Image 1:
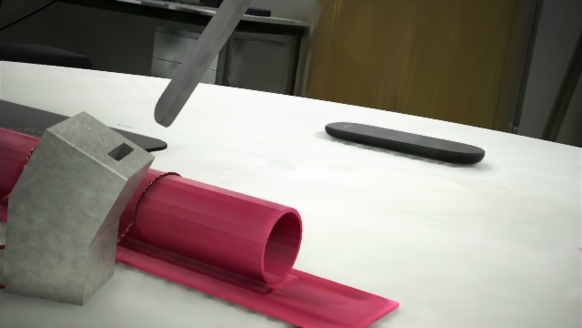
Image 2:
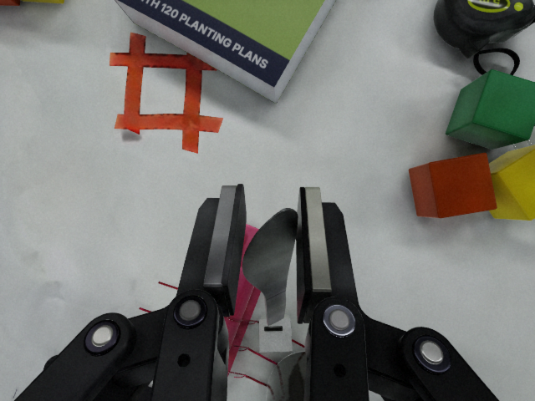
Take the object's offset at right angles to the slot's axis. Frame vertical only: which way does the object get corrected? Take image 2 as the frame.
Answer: Toward the bottom
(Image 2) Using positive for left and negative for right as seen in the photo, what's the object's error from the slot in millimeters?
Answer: -2.0 mm
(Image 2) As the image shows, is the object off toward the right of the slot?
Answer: Yes
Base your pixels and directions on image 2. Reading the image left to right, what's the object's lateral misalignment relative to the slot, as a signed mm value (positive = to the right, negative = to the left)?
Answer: +2.0 mm
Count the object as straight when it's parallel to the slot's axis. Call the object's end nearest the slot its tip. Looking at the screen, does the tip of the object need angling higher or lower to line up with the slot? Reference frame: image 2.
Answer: Higher
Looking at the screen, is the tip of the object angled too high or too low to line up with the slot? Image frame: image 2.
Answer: Too low
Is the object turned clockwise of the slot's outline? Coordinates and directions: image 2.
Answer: No.
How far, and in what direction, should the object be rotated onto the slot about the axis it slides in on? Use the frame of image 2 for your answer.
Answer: 24 degrees clockwise
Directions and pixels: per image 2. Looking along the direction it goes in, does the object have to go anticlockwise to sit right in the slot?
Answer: No
